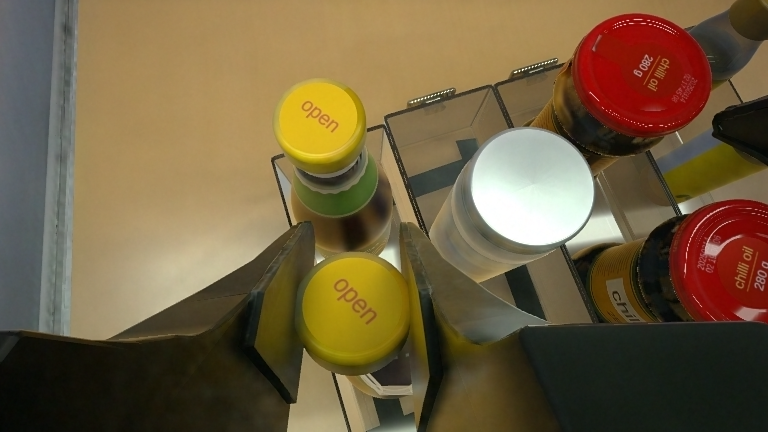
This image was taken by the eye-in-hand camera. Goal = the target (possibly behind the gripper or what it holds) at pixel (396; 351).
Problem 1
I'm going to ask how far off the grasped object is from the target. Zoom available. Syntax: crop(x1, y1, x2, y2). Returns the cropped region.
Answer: crop(240, 150, 500, 410)
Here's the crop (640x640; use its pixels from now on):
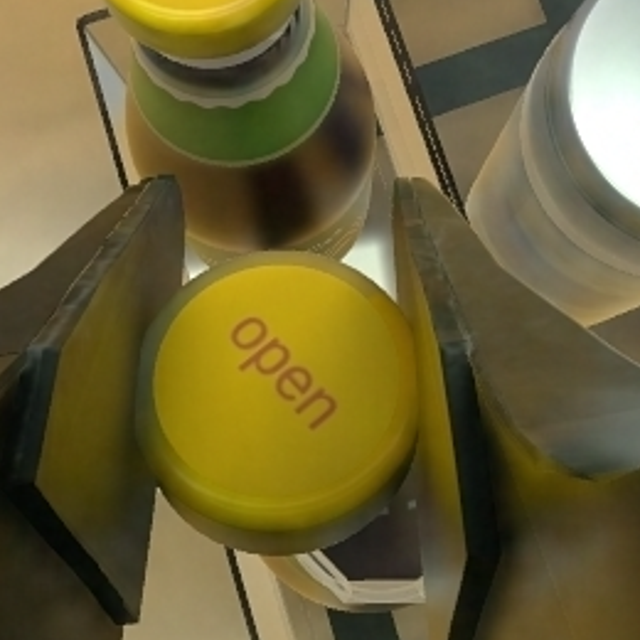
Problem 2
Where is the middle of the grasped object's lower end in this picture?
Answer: (282, 415)
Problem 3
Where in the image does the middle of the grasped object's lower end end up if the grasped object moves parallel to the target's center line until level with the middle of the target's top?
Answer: (286, 416)
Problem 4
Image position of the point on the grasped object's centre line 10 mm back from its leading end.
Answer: (278, 384)
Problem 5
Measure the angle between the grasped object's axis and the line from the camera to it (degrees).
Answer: 20
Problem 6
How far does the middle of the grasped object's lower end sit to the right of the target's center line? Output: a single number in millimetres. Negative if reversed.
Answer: -12.5
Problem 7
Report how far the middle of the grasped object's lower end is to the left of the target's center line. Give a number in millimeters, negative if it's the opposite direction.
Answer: 12.5
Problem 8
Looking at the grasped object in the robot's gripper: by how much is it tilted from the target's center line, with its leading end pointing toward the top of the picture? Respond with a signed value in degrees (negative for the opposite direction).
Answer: -19
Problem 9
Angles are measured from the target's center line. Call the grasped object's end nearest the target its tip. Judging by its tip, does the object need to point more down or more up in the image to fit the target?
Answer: up
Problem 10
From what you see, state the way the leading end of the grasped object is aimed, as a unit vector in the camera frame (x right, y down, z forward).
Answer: [-0.01, 0.55, 0.84]
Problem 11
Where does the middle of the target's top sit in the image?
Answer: (384, 496)
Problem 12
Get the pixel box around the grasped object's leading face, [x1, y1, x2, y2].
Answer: [144, 291, 419, 558]
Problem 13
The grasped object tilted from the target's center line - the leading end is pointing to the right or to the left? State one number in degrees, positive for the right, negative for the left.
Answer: 0
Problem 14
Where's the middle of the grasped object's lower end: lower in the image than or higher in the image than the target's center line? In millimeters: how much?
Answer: 9.8 mm higher
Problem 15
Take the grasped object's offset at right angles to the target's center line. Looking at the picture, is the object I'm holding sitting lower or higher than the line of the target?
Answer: higher
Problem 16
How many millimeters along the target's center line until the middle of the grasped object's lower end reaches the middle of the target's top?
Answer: Hard to tell when looking along the axis: roughly 2 to 17 mm. A side view would help.
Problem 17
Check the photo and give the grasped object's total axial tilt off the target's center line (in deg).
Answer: 19
